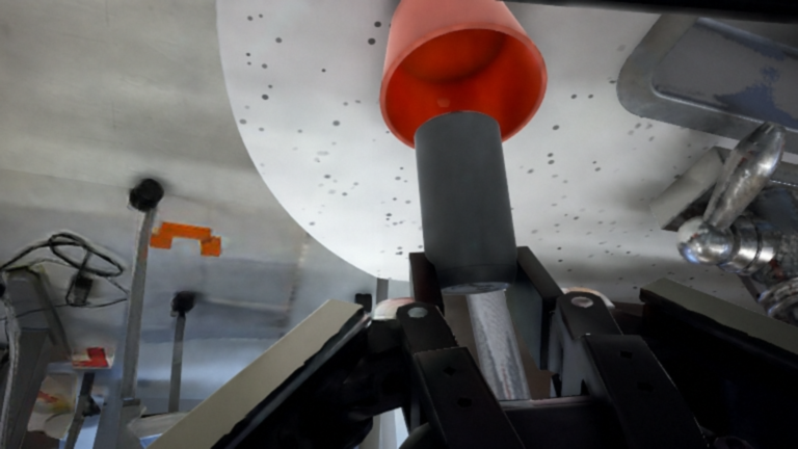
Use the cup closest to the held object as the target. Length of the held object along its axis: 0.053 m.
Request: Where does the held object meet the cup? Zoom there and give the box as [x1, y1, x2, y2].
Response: [240, 0, 670, 430]
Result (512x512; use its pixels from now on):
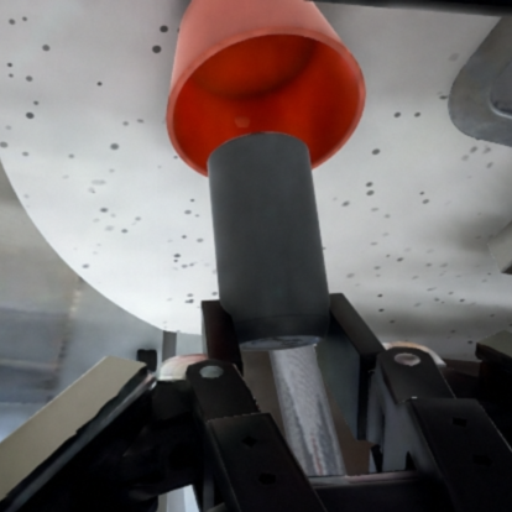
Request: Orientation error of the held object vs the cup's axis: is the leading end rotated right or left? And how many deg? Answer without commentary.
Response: right, 5°
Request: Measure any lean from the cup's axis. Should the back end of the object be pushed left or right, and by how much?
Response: Right, 5°
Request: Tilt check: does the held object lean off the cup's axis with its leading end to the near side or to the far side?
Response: near side
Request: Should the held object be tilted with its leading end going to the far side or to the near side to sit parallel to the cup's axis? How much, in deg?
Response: far side, 19°
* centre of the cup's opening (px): (265, 117)
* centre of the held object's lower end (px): (256, 152)
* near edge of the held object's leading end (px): (249, 129)
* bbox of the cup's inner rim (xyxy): [173, 34, 359, 182]
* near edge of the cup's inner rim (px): (249, 38)
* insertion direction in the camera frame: [-0.08, -0.80, 0.59]
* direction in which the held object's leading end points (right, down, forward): [-0.07, -0.96, 0.28]
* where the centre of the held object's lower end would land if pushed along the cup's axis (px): (250, 119)
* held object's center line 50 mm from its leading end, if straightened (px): (288, 304)
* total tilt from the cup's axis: 20°
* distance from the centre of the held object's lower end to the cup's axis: 4.6 mm
